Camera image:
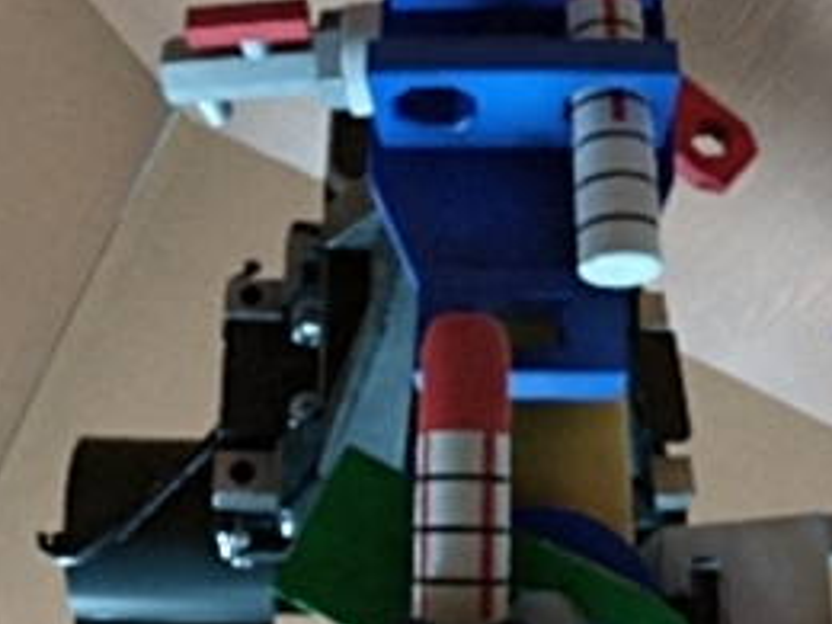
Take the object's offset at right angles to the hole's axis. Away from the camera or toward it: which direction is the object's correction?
Away from the camera.
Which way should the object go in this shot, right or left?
It should go left.
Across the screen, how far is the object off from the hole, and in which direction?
3.7 mm to the right
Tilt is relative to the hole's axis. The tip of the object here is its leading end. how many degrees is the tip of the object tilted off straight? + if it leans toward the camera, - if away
+4°
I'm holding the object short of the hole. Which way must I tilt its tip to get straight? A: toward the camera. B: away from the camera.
B
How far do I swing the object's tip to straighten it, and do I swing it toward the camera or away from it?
4°, away from the camera
